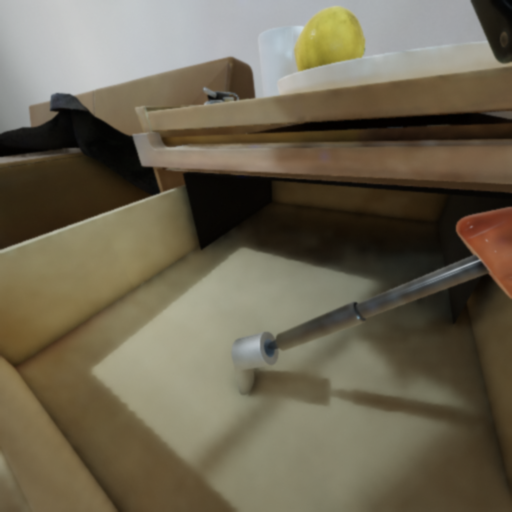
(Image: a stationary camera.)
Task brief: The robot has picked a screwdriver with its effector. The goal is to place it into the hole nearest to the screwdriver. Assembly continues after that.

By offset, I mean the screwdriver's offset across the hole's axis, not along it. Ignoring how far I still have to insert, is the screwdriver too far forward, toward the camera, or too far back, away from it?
It's too far forward.
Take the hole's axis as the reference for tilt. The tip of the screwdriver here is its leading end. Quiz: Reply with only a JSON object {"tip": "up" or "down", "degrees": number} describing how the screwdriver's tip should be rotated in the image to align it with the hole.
{"tip": "up", "degrees": 6.5}
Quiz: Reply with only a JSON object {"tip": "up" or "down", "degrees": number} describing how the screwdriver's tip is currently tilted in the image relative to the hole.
{"tip": "down", "degrees": 6.5}
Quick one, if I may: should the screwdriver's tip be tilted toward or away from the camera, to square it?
Toward
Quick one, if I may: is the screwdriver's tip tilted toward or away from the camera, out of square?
Away
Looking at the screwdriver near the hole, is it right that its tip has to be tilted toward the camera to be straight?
Yes
